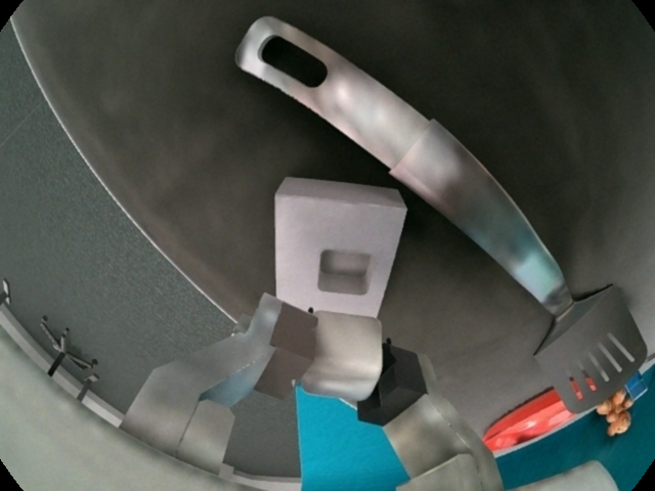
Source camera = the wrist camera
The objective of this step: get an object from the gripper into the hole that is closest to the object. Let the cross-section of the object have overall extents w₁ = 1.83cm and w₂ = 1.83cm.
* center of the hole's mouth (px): (345,273)
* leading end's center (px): (343,329)
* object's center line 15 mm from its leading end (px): (338,376)
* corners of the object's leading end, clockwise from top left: (313,304), (381,313), (369,349), (311,341)
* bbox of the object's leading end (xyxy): [311, 304, 381, 349]
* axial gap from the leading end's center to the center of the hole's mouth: 25.4 mm
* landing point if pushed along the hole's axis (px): (344,273)
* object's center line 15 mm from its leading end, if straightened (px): (342,375)
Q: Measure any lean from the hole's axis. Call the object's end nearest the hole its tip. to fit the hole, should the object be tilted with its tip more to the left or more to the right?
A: left
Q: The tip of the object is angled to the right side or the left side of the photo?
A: It is angled to the right side.
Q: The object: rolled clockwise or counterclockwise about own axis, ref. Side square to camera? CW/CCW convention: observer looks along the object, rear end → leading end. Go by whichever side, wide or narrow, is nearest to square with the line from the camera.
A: clockwise
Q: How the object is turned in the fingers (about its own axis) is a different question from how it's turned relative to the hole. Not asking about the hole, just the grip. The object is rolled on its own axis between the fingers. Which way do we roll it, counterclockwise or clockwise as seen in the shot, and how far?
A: Clockwise, 21°
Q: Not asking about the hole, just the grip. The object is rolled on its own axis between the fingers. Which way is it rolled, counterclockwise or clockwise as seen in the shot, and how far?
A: Counterclockwise, 21°
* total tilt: 4°
